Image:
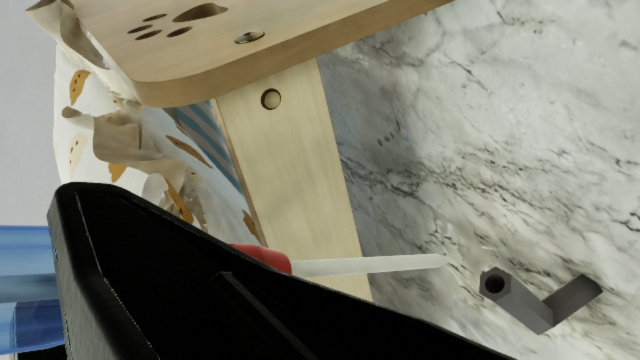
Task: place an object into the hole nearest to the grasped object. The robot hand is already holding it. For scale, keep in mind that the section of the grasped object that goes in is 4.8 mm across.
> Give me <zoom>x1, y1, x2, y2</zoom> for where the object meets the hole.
<zoom>350, 160, 520, 330</zoom>
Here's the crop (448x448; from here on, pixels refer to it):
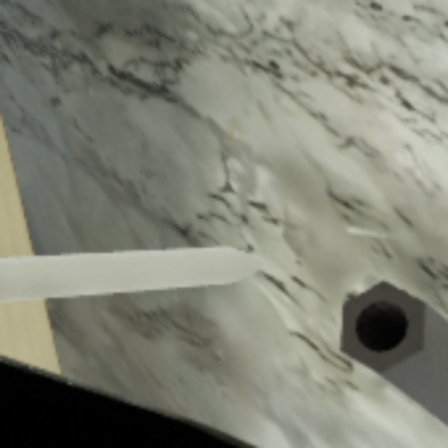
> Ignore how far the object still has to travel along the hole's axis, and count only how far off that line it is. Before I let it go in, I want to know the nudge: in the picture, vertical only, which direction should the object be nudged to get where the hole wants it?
Up
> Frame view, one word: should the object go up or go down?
up
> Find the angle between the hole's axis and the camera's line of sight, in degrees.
29°
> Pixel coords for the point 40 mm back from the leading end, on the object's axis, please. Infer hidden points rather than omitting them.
x=82, y=274
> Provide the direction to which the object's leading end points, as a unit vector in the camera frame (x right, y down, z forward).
[0.70, 0.07, 0.72]
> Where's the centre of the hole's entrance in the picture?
x=381, y=326
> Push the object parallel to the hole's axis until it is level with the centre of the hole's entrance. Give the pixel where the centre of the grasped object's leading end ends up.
x=362, y=342
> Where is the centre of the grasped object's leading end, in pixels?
x=260, y=262
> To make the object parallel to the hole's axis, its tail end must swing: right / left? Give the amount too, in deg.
right, 9°
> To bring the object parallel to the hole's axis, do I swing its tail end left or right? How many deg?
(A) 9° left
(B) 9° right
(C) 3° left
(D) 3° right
B
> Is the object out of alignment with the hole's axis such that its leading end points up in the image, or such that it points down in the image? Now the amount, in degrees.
up, 21°
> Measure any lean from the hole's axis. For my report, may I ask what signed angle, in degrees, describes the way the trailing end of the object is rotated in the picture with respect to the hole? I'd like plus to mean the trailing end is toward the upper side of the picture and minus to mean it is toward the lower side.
-21°
